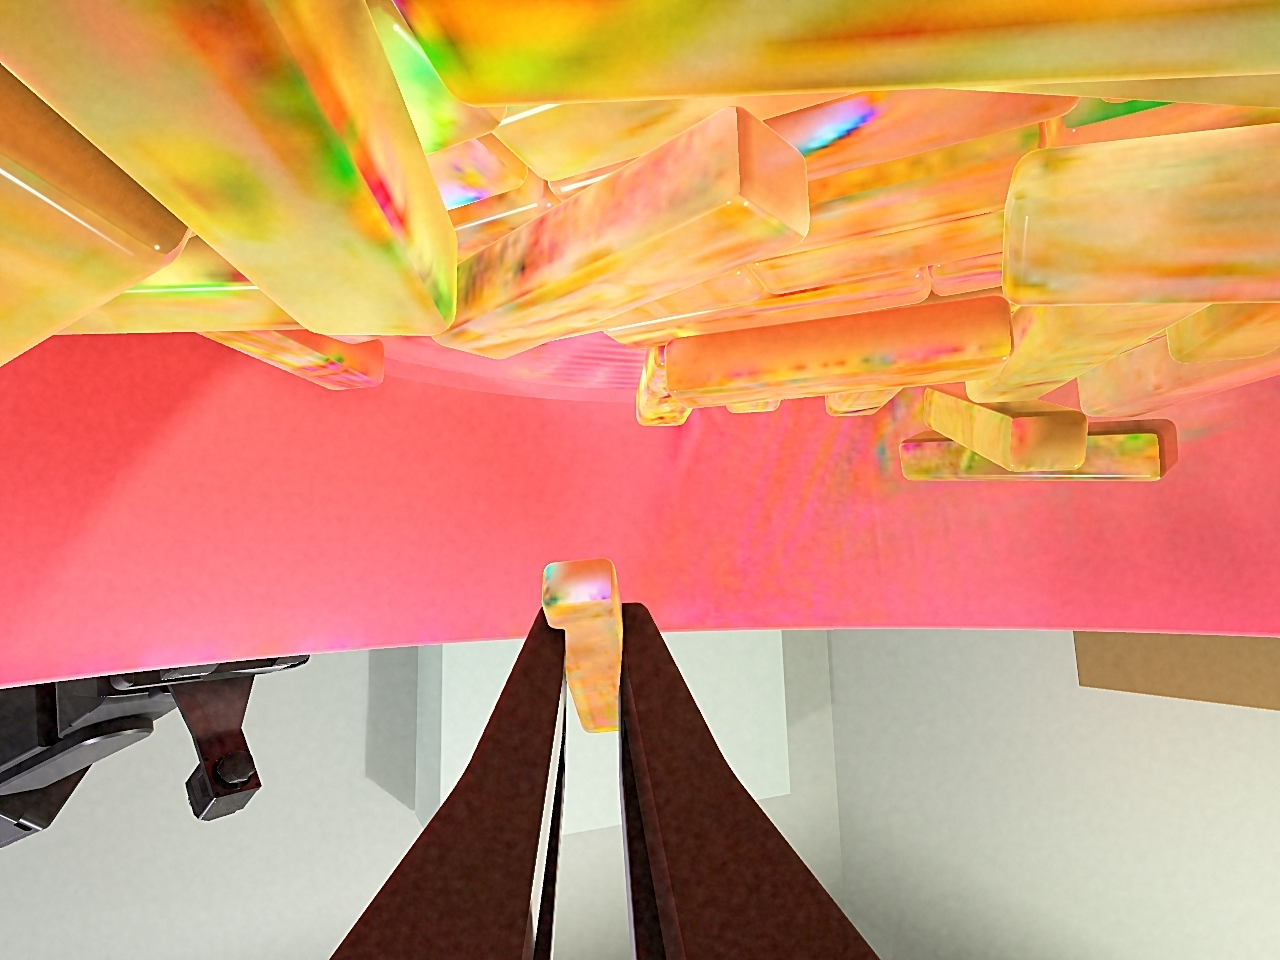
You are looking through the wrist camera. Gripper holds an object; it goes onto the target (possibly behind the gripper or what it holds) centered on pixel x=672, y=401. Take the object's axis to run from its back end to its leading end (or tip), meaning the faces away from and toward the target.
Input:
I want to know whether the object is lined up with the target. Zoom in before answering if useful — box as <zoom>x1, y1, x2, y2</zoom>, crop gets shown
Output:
<zoom>370, 210, 970, 810</zoom>
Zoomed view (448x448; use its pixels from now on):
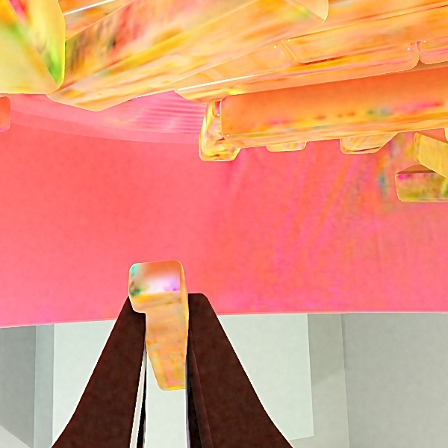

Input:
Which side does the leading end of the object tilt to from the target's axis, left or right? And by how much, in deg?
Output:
2 degrees left

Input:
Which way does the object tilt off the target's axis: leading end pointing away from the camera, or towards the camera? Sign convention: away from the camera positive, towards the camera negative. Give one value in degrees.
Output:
35

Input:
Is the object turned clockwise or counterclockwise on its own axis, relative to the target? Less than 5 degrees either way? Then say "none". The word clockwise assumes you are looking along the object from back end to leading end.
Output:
counterclockwise

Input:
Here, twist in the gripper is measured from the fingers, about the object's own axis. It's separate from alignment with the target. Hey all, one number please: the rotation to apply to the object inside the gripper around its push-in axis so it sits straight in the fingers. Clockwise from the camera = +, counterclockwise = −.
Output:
9°

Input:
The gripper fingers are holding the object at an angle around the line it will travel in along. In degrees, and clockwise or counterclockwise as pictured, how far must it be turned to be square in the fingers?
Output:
9 degrees, clockwise

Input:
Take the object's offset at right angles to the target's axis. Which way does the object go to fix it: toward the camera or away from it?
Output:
Away from the camera, 4.6 mm.

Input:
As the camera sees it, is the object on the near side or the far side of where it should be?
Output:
the near side
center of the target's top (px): [226, 142]
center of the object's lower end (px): [168, 315]
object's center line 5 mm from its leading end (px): [169, 338]
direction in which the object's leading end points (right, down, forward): [-0.06, -0.72, 0.69]
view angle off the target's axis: 75 degrees
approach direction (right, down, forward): [-0.03, -0.99, 0.15]
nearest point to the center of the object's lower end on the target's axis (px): [232, 312]
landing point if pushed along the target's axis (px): [165, 138]
